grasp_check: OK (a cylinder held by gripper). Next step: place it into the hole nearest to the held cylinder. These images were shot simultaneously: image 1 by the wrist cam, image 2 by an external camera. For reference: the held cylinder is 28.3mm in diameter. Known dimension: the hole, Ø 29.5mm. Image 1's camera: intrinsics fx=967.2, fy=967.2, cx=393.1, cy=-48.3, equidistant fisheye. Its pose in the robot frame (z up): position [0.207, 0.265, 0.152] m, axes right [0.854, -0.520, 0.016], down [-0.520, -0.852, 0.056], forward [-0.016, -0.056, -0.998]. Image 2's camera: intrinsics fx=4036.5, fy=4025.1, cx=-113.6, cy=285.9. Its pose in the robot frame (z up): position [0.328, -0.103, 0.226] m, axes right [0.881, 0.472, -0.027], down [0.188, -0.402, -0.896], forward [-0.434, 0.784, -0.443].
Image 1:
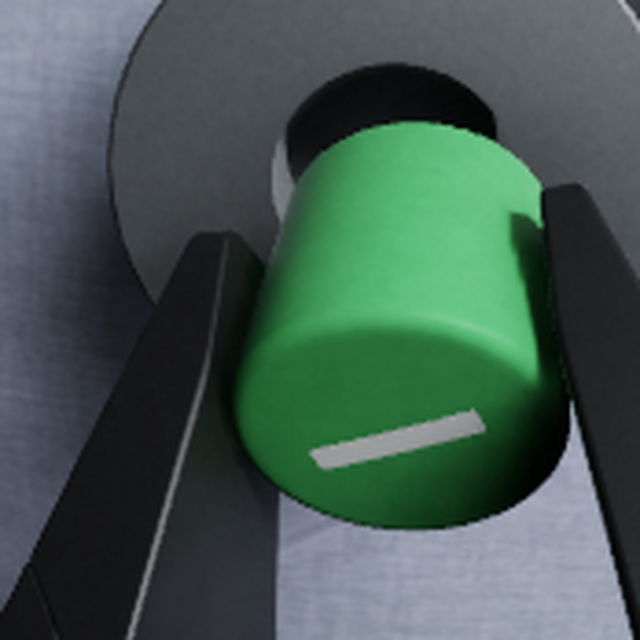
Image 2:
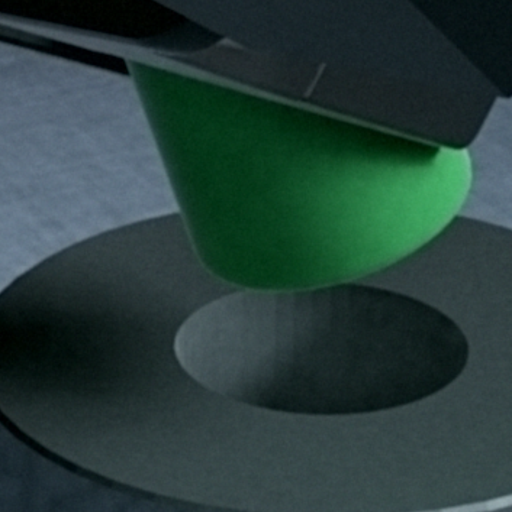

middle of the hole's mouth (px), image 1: x=393, y=183
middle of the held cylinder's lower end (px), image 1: x=420, y=232
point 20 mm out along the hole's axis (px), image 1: x=396, y=239
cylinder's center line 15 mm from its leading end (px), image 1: x=409, y=327
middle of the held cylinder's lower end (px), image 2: x=334, y=215
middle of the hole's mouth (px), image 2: x=321, y=346
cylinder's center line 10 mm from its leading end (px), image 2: x=305, y=130
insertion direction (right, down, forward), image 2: [0.03, 0.90, 0.44]
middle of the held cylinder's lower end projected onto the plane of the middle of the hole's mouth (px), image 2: x=330, y=357
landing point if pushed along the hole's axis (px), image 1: x=414, y=188
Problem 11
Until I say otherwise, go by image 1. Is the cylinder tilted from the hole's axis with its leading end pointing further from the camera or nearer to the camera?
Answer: nearer
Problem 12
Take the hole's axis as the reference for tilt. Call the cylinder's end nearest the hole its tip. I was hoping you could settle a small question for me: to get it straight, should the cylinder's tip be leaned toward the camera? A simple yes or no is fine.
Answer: No
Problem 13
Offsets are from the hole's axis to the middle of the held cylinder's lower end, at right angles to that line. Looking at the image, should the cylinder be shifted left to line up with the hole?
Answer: Yes
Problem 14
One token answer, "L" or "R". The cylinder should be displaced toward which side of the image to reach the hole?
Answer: L
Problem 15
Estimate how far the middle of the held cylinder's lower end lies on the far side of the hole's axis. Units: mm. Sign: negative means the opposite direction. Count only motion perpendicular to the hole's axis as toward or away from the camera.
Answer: +1
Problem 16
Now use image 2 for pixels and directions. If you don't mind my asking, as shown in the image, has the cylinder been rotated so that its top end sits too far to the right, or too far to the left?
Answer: Its top end sits 17° too far to the left.
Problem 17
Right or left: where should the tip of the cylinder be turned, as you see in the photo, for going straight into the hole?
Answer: left
